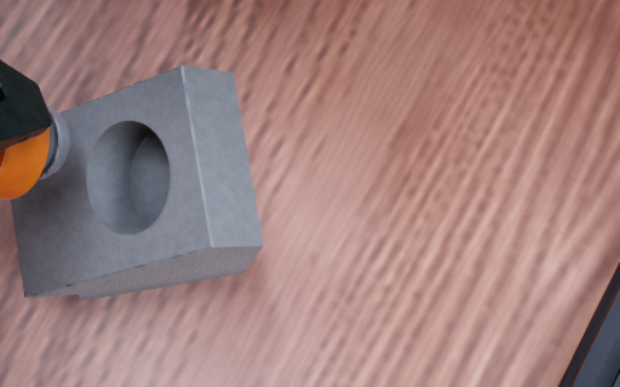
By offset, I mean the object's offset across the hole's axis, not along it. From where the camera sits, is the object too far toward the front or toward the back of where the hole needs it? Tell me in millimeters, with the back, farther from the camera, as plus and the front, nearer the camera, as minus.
+5.4 mm
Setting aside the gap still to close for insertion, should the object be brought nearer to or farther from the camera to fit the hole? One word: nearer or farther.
nearer
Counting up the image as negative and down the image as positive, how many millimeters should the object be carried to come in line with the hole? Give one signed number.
+8.9 mm
